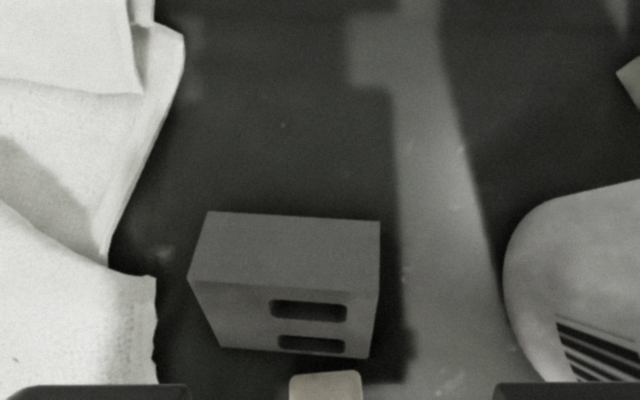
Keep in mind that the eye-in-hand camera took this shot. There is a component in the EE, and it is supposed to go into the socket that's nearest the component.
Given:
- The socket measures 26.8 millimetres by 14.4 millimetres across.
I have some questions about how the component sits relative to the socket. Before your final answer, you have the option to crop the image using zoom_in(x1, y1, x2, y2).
zoom_in(220, 200, 420, 400)
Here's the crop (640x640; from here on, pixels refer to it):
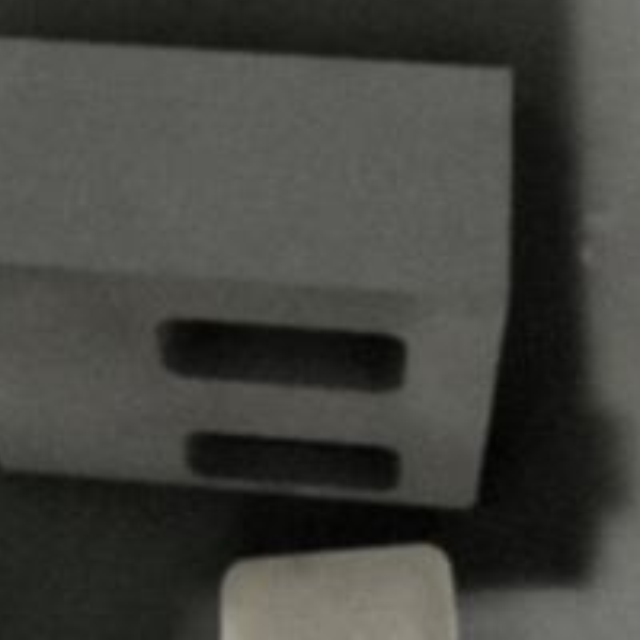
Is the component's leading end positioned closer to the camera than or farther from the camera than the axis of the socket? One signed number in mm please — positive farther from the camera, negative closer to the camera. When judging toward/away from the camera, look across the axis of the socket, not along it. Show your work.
Leading end at (337, 569), socket at (291, 462)
Gap along the axis ≈ 13.1 mm
Pushed straight in, it lands at (347, 457)
Its miss has a component of 10.6 px closer to the camera
Scale that way ≈ 3.18 px/mm
Offset = 10.6 / 3.18 = 3.3 mm
So: -3.3
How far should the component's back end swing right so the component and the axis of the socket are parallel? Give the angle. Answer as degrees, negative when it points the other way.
-8
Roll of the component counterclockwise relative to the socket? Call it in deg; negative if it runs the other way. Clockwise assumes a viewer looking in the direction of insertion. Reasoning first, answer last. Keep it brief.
Across its leading end, its midline runs from (231, 579) to (444, 558)
Matched to the socket, that would run from (230, 574) to (444, 563)
So it's rolled about 5° counterclockwise
So: 5
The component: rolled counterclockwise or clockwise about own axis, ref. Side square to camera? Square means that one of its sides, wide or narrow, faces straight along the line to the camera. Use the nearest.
Counterclockwise
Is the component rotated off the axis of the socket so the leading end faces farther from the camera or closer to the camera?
Farther
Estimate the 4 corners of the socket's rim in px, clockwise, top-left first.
(178, 429), (402, 448), (399, 493), (189, 475)
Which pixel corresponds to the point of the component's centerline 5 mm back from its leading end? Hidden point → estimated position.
(340, 612)
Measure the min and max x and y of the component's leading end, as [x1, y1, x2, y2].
[222, 532, 447, 604]
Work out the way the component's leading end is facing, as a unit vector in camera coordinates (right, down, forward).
[-0.05, -0.67, 0.74]
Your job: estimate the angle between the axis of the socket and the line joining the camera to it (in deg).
69
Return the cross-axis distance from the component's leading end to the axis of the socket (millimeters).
7.4
